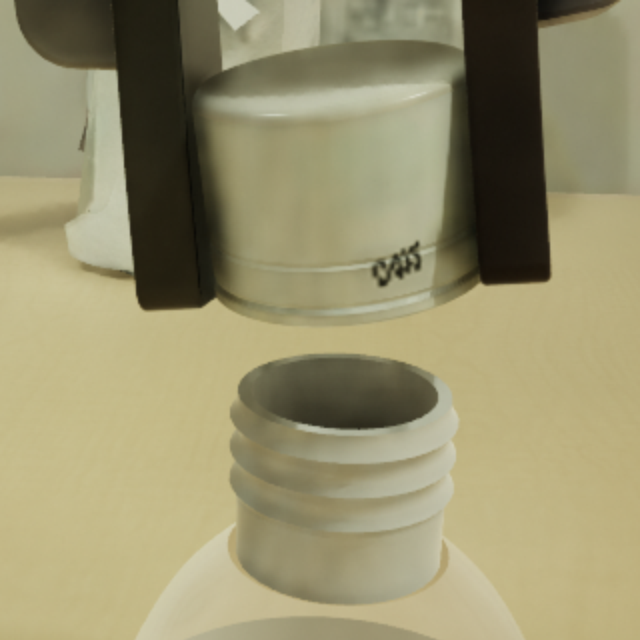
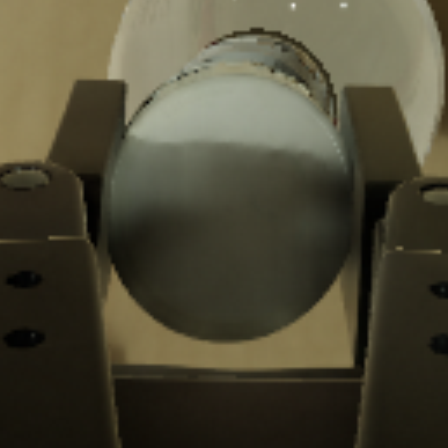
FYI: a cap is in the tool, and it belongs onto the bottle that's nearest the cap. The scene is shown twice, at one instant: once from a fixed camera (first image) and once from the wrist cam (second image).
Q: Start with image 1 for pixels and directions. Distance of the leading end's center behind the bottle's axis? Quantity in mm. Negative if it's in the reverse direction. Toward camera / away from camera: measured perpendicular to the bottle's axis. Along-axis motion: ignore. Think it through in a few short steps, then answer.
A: Image 1: leading end at [350, 271], bottle at [344, 391]
Image 2: leading end at [229, 180], bottle at [241, 137]
Let g be the gap along the axis, d the offset away from image 1's camera, and s the offset to the right in image 1
s ≈ 0.1 mm
In image 1 it looks 13.9 mm out along the axis: 0.92 g + 0.38 d = 13.9
In image 2 it looks 5.6 mm out along the axis: 0.21 g + 0.81 d + 0.55 s = 5.6
Solving: g = 13.8 mm, d = 3.3 mm
Answer: 3.3

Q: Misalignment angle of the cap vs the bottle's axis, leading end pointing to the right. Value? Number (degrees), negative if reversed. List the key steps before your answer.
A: Leading end at [350, 271]
20 mm back along its center line: [333, 101]
If it were straight, that would be at [358, 97]
The difference has a component of 24.7 px to the left
At about 9.18 px/mm, that's 24.7 / 9.18 = 2.7 mm
Its rear end leans asin(2.7 / 20) = 8° that way, so its leading end points to the right
Answer: 8

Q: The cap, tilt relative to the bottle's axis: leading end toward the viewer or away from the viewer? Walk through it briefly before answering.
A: If it were straight, the cap would be seen about 73° from end-on
It's seen about 68° from end-on
Its rear end leans 73 - 68 = 5° toward the viewer, so its leading end points away from the viewer
Answer: away

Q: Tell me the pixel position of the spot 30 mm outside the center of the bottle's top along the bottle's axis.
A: [355, 137]

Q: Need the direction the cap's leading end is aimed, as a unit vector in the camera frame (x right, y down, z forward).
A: [0.15, 0.90, 0.41]

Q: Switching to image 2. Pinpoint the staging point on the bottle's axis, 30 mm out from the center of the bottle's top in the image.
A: [213, 181]

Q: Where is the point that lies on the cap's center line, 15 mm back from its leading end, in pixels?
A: [231, 196]

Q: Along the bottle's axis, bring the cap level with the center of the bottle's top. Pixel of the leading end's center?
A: [241, 160]

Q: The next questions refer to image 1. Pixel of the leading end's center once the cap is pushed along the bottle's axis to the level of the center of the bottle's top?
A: [345, 380]

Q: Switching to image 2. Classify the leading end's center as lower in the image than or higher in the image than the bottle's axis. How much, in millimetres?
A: 3.3 mm lower
